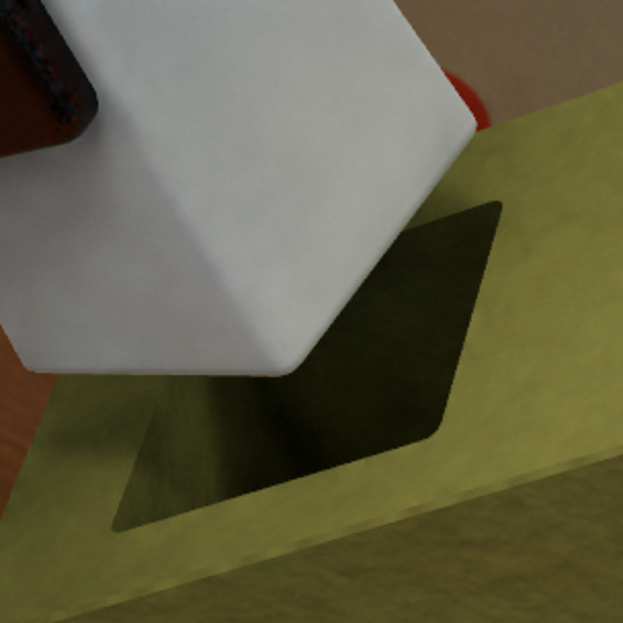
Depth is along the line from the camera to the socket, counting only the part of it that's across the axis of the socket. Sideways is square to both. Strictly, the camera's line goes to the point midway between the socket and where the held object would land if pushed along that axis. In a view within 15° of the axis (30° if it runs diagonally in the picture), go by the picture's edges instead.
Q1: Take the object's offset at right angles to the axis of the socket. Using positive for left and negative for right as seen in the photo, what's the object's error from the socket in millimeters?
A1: -2 mm
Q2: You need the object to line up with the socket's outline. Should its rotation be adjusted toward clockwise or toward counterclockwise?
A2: It should be adjusted toward counterclockwise.
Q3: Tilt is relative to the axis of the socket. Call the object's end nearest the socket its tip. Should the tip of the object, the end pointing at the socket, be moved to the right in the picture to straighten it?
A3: Yes
